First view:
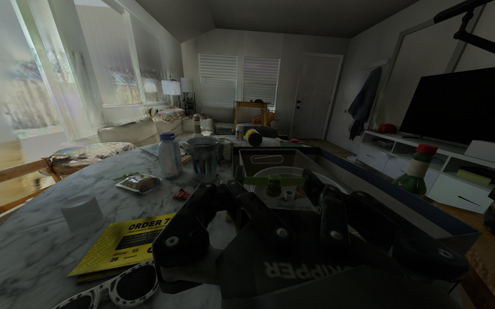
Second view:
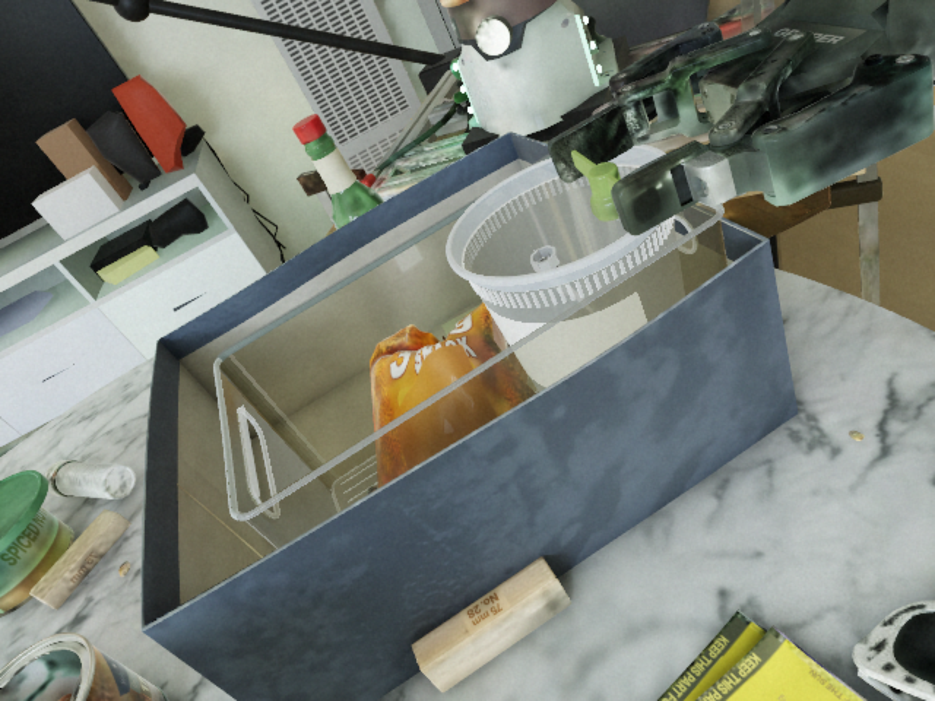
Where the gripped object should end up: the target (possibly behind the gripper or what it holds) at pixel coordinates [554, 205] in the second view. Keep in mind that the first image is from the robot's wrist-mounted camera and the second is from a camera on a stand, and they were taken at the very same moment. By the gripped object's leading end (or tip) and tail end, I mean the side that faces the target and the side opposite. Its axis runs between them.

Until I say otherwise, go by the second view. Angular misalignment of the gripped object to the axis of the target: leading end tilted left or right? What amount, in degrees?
1 degree left

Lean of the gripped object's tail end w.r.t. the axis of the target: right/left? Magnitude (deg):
1 degree right

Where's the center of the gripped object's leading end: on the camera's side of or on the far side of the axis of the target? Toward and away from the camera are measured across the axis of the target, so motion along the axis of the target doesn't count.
camera's side

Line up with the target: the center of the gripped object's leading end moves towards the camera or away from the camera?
away
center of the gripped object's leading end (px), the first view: (272, 193)
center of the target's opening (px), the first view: (297, 186)
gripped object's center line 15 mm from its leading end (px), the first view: (273, 182)
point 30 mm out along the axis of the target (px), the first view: (301, 164)
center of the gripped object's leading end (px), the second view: (613, 212)
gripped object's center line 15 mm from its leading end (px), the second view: (605, 183)
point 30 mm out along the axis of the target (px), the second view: (533, 150)
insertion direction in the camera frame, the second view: [0.39, 0.72, 0.57]
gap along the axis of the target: 0.2 mm
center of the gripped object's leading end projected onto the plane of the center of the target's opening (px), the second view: (613, 212)
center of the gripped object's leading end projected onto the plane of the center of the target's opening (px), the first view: (272, 193)

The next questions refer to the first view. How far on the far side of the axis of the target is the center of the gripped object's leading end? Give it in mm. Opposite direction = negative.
-26.3

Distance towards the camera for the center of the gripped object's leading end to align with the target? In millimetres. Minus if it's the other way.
-26.3
